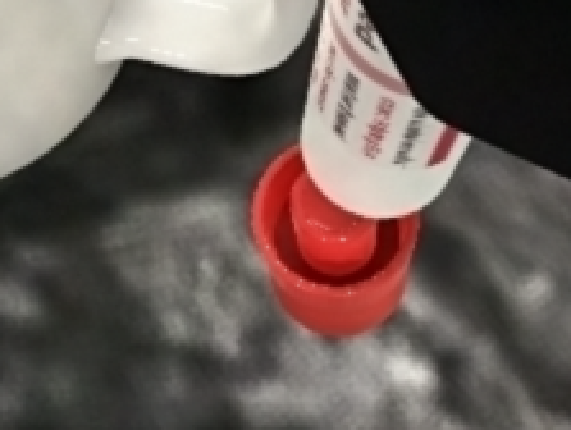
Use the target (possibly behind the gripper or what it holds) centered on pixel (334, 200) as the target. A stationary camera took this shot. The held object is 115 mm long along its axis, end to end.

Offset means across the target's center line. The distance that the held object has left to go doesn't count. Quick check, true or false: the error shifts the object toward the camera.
False

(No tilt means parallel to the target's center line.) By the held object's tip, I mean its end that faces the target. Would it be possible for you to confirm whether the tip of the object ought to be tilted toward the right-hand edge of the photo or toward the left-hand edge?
It ought to be tilted toward the right-hand edge.

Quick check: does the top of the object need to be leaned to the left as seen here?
Yes.

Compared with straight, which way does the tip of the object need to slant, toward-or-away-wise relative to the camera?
Toward the camera

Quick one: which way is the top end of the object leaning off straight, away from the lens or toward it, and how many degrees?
Toward the lens, 3°

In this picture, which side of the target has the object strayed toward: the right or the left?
It has strayed toward the right.
